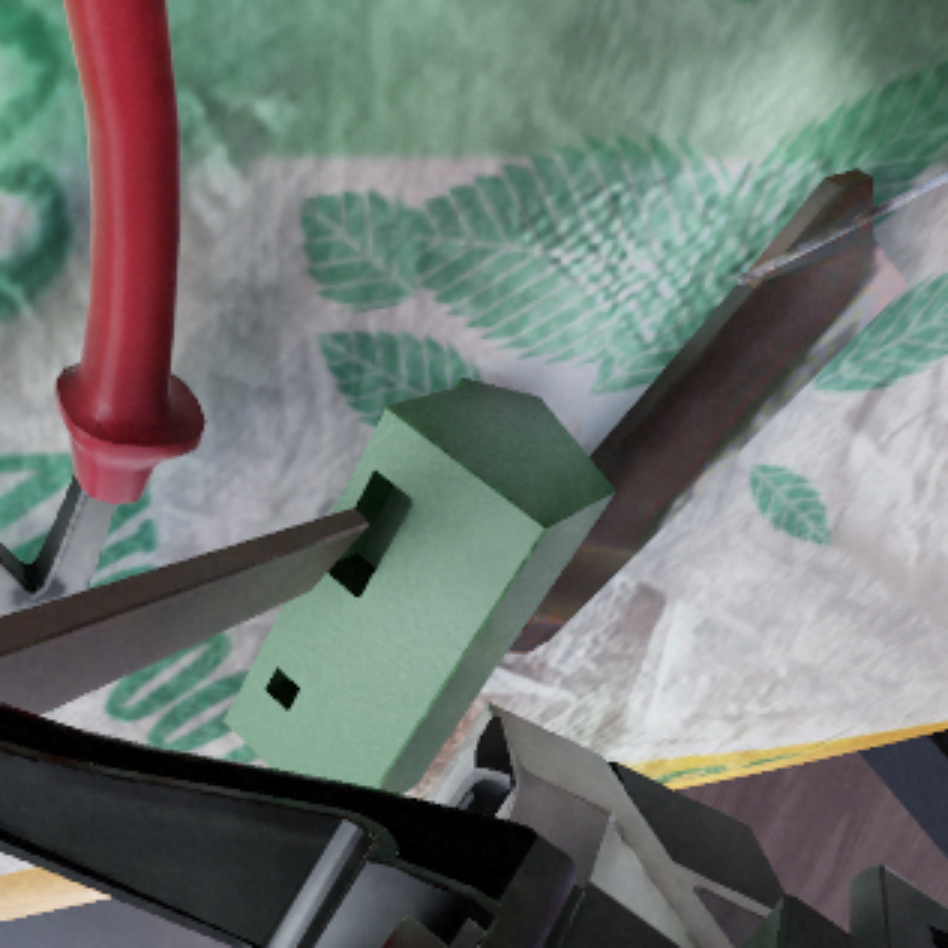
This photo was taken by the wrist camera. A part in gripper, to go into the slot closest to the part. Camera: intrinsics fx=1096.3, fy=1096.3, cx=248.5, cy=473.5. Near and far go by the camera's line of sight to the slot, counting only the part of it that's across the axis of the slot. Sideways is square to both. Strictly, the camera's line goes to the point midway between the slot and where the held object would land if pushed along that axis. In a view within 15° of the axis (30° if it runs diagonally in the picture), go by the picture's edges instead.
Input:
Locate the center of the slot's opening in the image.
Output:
(366, 536)
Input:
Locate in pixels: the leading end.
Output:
(332, 550)
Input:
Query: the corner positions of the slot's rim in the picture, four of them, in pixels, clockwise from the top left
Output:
(374, 469), (415, 501), (358, 600), (322, 568)
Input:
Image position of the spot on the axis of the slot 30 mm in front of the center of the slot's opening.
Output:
(277, 573)
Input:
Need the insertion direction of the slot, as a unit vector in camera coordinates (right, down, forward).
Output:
[0.63, -0.19, 0.76]
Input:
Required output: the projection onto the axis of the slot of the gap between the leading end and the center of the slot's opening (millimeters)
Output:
5.2 mm
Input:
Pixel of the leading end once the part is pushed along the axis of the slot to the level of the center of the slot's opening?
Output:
(346, 544)
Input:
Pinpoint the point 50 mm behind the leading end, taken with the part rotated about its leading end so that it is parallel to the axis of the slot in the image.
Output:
(165, 621)
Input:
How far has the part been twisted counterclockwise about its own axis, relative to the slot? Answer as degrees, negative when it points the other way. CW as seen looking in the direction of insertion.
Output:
-9.0
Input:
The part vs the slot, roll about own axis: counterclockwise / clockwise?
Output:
Clockwise
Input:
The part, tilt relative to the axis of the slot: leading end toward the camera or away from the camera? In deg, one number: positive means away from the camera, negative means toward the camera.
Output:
11.4
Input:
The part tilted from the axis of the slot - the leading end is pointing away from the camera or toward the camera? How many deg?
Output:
Away, 11.4 degrees
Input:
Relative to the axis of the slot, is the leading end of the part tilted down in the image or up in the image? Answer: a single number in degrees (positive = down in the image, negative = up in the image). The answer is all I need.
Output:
0.7
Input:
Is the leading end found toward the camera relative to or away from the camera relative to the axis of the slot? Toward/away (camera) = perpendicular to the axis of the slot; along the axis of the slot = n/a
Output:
Away
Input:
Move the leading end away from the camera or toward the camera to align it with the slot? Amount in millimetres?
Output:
Toward, 5.7 mm
